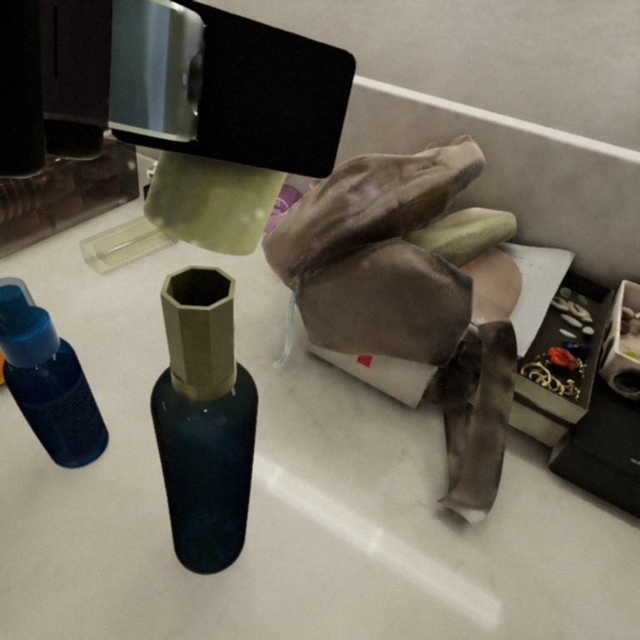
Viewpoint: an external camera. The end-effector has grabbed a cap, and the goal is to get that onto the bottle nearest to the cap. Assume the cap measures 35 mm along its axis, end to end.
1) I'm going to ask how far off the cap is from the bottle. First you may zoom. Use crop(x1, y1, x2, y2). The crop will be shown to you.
crop(0, 80, 380, 460)
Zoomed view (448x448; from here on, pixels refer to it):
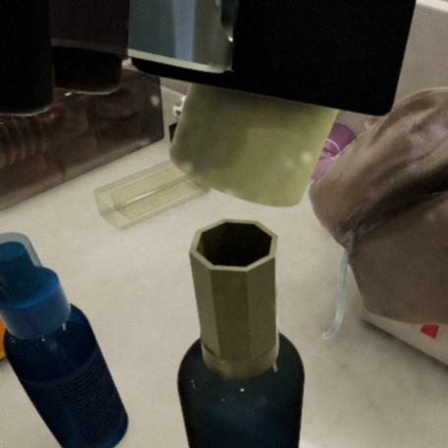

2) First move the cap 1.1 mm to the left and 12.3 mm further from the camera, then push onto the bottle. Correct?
Not yet. Tilt the cap's rear end 21° to the left and 16° nearer to the camera, pivoting on its leading end. Then make that move, and guide it straight on.
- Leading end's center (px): (235, 181)
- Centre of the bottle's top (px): (234, 243)
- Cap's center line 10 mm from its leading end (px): (252, 130)
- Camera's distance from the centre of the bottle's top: 12.7 cm
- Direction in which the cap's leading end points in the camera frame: [-0.40, 0.86, 0.31]
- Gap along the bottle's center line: 24.3 mm
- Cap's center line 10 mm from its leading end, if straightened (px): (232, 131)
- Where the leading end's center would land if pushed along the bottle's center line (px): (242, 277)
